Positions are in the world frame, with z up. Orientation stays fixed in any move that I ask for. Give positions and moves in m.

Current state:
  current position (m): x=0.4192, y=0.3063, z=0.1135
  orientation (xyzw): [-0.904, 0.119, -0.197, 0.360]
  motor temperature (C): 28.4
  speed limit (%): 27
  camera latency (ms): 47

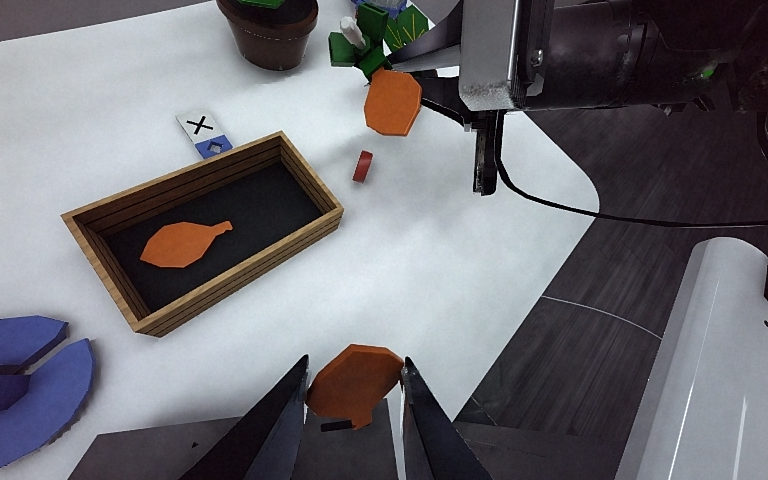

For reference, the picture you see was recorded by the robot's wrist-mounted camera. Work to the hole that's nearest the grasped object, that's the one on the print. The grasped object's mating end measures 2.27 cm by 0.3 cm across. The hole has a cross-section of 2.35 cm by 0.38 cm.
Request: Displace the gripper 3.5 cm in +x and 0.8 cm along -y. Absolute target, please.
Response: x=0.4542, y=0.2983, z=0.1135
